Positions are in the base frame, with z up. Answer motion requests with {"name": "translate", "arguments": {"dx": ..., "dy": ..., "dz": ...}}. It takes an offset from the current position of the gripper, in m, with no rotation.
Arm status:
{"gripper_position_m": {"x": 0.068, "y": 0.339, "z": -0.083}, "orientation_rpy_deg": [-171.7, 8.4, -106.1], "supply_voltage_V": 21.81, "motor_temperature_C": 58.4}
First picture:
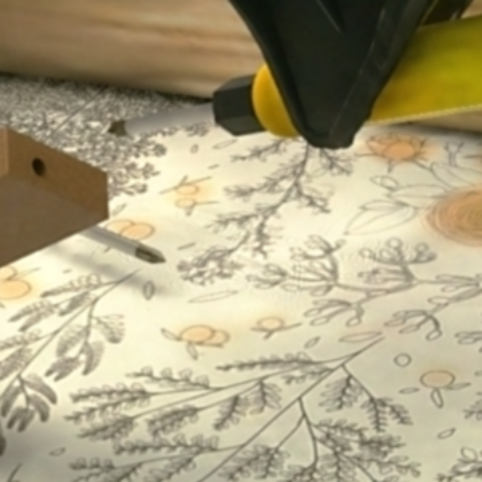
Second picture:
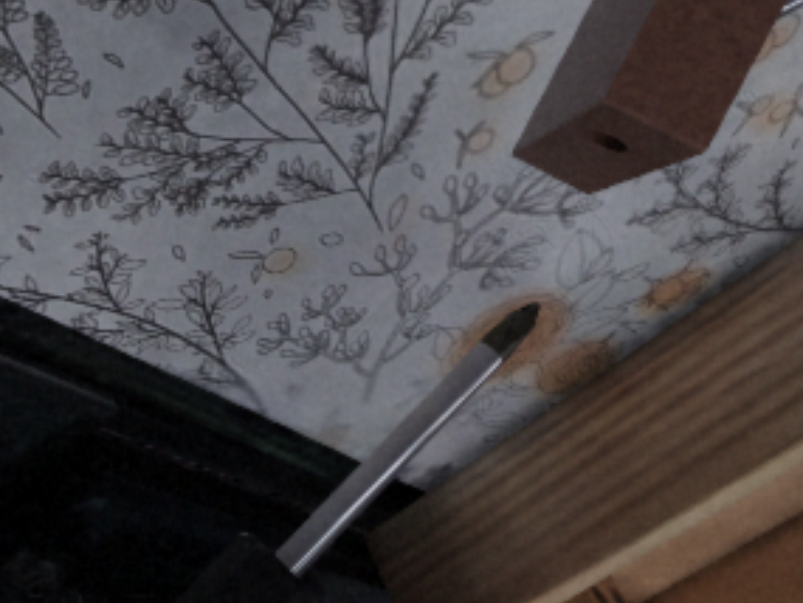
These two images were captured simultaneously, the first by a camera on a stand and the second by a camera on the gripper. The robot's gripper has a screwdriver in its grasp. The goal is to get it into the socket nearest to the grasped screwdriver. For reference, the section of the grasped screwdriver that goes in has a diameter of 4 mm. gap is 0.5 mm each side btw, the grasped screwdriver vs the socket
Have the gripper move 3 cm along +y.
{"name": "translate", "arguments": {"dx": 0.000, "dy": 0.030, "dz": 0.000}}

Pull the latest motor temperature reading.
58.4 C
